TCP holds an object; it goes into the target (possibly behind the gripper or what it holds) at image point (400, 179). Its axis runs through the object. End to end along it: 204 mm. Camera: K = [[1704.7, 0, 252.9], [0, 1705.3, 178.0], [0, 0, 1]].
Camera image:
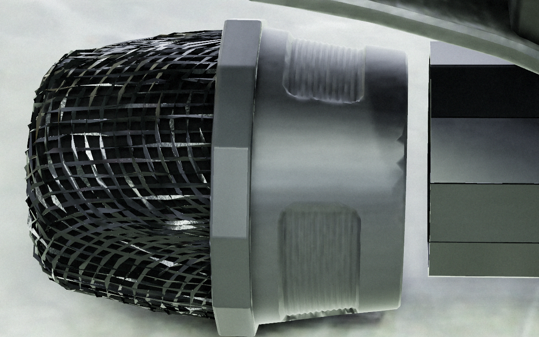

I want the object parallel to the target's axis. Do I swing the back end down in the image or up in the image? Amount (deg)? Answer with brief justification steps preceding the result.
Leading end at (427, 160)
10 mm back along its center line: (490, 160)
If it were straight, that would be at (490, 162)
The difference has a component of 2.0 px up in the image
At about 6.31 px/mm, that's 2.0 / 6.31 = 0.3 mm
Its back end leans asin(0.3 / 10) = 2° that way, so its leading end points down in the image
Answer: down, 2°
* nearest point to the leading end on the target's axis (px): (426, 180)
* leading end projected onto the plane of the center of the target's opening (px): (400, 160)
